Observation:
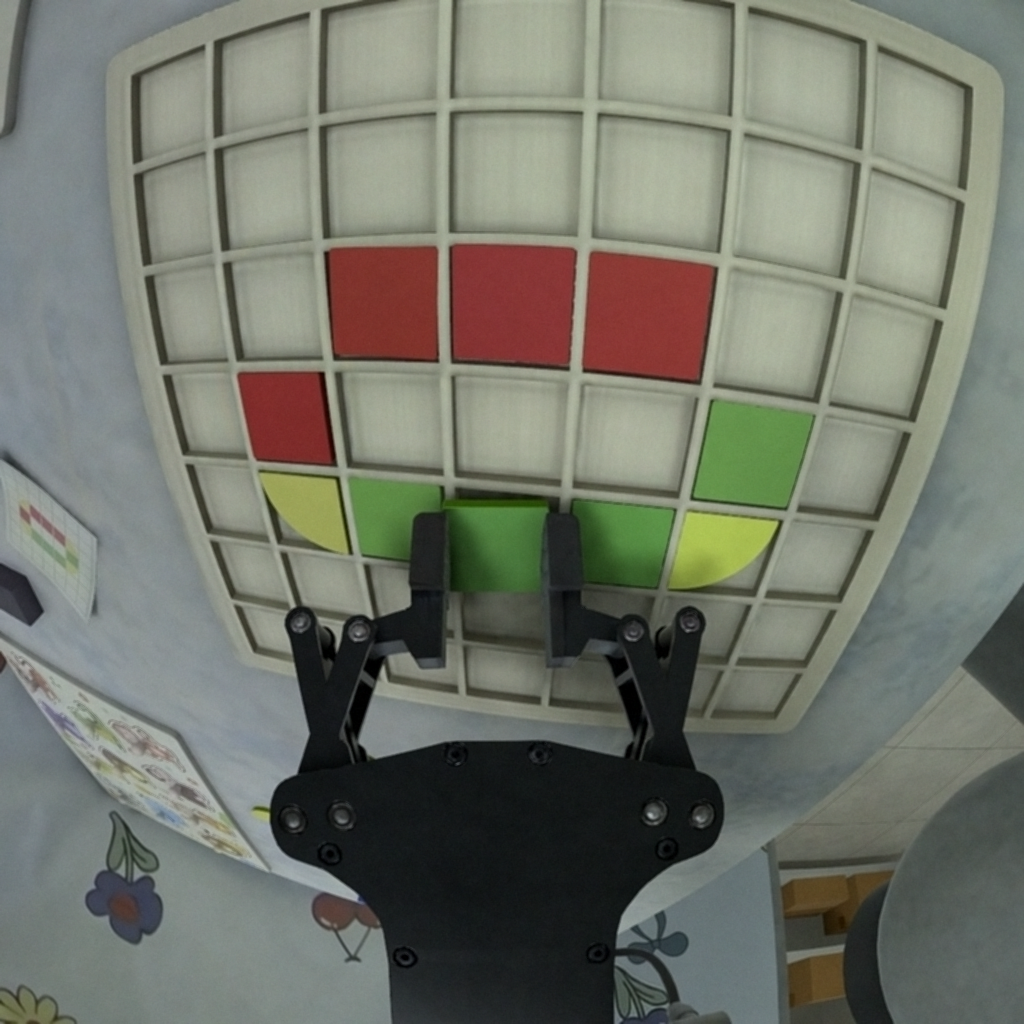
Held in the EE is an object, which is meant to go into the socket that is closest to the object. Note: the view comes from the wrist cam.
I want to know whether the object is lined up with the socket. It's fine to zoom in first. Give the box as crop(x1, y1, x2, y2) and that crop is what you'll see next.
crop(410, 440, 600, 630)
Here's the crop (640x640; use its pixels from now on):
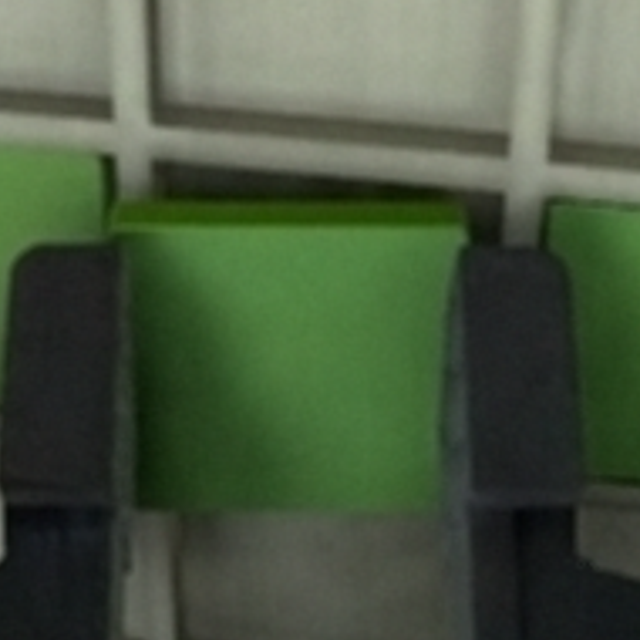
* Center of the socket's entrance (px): (323, 321)

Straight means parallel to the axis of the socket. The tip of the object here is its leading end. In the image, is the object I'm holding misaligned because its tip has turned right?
No

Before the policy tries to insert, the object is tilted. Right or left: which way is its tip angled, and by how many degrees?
Left, 9 degrees
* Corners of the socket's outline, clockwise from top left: (149, 157), (508, 191), (482, 470), (162, 434)
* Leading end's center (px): (286, 350)
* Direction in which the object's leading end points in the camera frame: [-0.04, -0.51, 0.86]
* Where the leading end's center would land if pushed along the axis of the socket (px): (295, 317)
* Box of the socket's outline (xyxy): [149, 157, 508, 470]
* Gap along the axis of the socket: 4.3 mm
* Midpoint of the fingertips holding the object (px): (288, 330)

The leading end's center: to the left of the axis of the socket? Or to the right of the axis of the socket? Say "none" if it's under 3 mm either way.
none

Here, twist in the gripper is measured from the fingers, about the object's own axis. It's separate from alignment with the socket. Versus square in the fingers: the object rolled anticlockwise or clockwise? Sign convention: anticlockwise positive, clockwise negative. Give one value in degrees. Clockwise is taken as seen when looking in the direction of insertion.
0
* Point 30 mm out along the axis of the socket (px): (253, 589)

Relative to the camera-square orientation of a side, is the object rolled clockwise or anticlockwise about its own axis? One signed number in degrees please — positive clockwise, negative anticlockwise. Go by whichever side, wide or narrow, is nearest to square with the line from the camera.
1

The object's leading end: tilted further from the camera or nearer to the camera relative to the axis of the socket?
Further

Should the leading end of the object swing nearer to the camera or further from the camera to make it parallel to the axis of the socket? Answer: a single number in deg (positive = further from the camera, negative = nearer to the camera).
-5
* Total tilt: 11°
